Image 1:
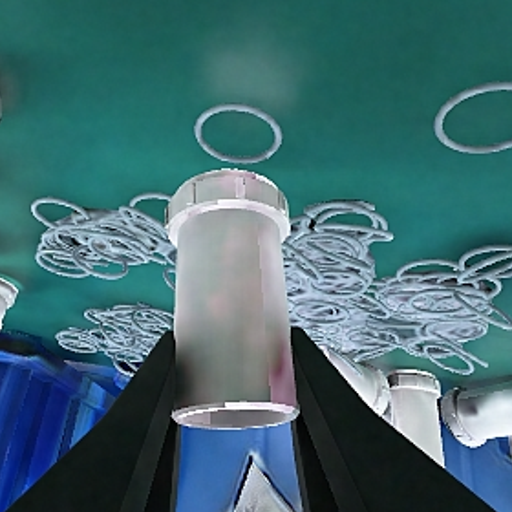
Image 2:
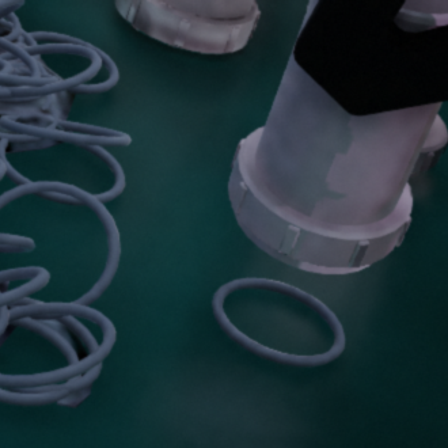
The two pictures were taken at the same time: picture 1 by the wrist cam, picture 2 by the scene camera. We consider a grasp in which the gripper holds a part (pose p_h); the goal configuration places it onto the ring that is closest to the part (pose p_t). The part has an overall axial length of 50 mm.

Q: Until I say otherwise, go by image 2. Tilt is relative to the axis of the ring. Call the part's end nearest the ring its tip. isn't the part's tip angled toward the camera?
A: no
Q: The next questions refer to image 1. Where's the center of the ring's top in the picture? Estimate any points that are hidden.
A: (237, 137)
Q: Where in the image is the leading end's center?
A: (227, 198)
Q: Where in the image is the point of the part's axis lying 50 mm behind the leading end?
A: (235, 416)
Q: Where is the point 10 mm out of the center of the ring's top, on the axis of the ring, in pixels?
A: (232, 166)
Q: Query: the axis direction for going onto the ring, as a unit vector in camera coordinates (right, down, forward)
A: [0.14, -0.79, 0.60]
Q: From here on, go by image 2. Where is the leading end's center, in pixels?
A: (307, 222)
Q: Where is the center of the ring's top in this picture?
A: (280, 317)
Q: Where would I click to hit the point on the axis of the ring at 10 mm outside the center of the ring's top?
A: (299, 270)
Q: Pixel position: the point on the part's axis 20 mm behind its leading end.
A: (345, 130)
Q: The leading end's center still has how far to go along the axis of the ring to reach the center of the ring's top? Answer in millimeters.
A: 19.1 mm
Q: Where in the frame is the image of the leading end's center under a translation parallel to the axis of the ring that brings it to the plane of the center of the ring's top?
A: (271, 313)
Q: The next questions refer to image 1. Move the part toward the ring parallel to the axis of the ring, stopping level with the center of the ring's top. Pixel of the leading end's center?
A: (236, 141)
